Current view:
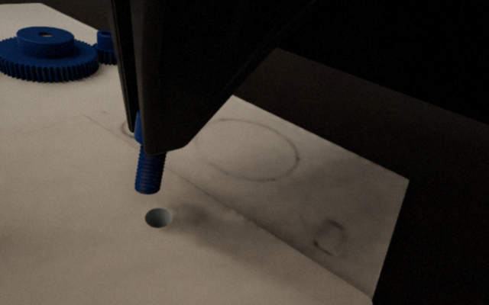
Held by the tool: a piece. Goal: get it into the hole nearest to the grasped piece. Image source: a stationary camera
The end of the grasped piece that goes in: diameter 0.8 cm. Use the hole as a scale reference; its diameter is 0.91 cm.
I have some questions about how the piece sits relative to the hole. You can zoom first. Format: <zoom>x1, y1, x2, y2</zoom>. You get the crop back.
<zoom>100, 140, 230, 270</zoom>
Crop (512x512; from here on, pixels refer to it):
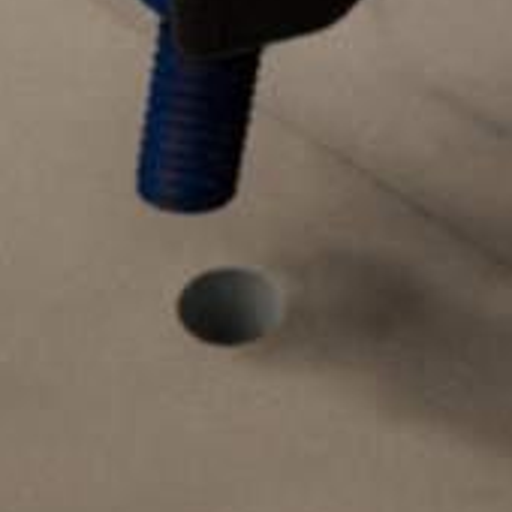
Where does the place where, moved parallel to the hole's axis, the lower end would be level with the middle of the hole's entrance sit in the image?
x=181, y=313
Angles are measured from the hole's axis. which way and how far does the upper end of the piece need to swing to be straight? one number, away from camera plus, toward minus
-12°
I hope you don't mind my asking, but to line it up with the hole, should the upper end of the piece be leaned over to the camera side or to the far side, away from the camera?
Camera side
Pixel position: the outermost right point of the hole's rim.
x=283, y=304
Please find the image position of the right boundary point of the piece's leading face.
x=236, y=193
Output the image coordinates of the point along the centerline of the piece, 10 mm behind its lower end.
x=204, y=80
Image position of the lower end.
x=185, y=188
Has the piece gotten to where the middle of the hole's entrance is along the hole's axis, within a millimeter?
No
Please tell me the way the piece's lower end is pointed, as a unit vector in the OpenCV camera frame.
[-0.26, 0.90, 0.36]
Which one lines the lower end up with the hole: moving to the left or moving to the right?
Right
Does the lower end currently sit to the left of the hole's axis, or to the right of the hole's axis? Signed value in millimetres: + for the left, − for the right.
4.3
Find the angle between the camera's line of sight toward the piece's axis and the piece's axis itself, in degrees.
59
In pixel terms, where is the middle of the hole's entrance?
x=231, y=304
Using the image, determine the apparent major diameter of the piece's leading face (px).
102
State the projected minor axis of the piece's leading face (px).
51
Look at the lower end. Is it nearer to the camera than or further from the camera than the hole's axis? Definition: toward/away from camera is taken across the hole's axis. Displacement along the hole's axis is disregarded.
Nearer
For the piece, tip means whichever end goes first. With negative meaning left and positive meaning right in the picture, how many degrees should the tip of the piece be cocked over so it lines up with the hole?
6°
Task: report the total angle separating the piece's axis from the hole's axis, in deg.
13
